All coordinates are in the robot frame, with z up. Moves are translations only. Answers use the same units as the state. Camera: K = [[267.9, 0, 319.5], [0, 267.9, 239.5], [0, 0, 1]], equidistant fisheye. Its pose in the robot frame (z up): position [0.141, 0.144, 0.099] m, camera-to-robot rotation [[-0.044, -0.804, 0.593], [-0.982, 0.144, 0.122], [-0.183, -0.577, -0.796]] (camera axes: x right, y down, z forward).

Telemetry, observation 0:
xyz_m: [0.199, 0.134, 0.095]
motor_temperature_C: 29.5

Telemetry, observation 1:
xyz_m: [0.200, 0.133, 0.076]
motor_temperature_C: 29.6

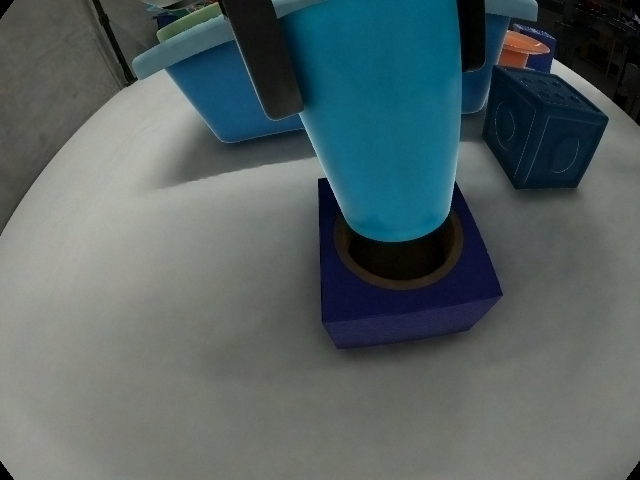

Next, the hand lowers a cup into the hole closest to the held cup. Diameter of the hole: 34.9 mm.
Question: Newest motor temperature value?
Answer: 29.6 C

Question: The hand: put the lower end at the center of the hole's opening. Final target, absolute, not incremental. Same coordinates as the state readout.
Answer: [0.198, 0.132, 0.068]
